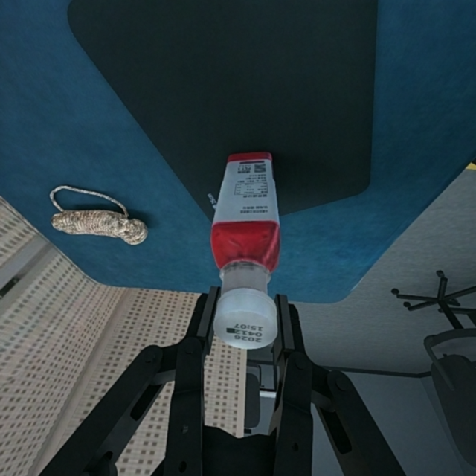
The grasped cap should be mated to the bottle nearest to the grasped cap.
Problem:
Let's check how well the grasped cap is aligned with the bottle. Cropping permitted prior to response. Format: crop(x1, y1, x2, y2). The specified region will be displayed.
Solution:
crop(180, 250, 280, 350)
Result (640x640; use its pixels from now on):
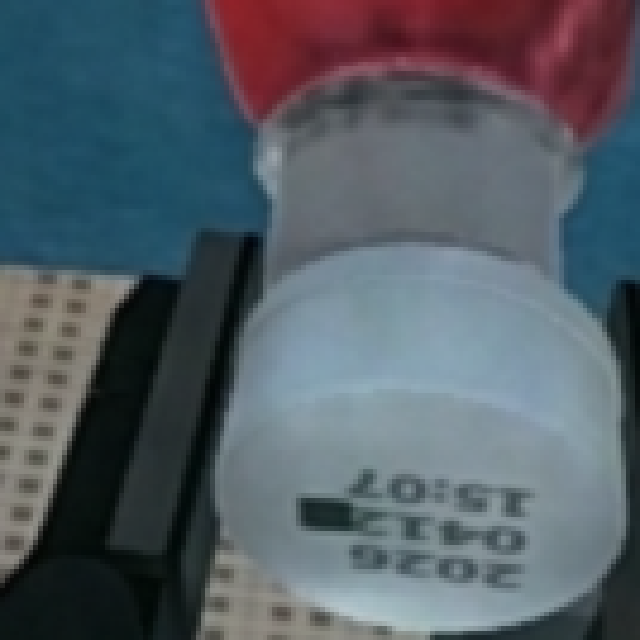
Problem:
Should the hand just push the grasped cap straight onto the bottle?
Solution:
Not yet. Tilt the grasped cap's back end 15.4 degrees away from the viewer, pivoting on its leading end. Shift the grasped cap 2.1 mm to the left and 2.5 mm away from the viewer. Then slide it straight on.
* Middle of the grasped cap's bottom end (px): [426, 375]
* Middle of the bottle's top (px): [411, 302]
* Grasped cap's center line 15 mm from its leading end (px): [417, 506]
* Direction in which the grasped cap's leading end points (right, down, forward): [0.10, -0.53, 0.84]
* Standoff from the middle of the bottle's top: 9.2 mm
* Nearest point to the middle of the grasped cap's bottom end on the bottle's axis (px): [406, 383]
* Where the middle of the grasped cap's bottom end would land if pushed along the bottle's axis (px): [430, 294]
